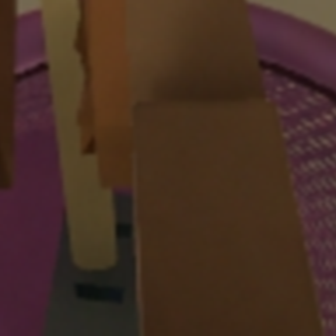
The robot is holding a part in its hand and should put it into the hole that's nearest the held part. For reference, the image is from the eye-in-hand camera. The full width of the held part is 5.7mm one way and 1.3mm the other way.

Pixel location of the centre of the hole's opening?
(98, 293)
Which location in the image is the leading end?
(95, 264)
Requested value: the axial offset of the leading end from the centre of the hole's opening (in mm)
1.7 mm
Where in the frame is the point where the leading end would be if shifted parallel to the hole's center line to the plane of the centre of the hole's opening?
(96, 273)
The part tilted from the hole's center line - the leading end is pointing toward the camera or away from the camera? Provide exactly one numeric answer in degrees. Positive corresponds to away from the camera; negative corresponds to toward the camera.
14
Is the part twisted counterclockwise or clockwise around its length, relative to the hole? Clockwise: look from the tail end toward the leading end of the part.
counterclockwise
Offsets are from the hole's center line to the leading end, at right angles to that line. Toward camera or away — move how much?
2.9 mm toward the camera.
